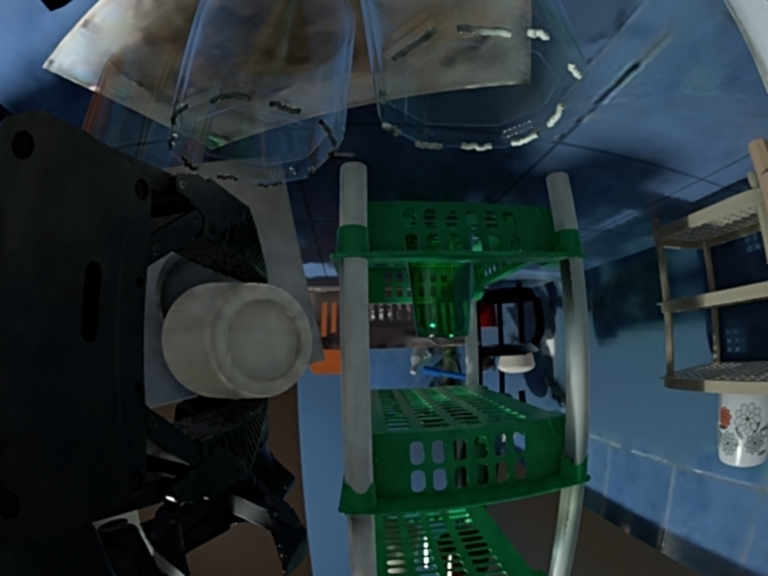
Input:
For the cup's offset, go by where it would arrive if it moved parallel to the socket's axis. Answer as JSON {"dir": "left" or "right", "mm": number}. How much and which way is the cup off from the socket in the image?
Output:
{"dir": "right", "mm": 5.6}
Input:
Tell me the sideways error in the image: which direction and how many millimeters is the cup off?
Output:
Right, 5.6 mm
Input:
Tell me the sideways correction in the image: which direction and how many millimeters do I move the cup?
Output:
Left, 5.6 mm
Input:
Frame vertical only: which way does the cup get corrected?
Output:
Toward the top
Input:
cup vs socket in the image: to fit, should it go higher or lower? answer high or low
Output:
high
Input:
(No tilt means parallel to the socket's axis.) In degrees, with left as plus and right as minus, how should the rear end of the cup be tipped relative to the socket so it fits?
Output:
+12.6°
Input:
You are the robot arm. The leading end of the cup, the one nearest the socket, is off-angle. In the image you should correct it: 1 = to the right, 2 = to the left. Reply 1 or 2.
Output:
1
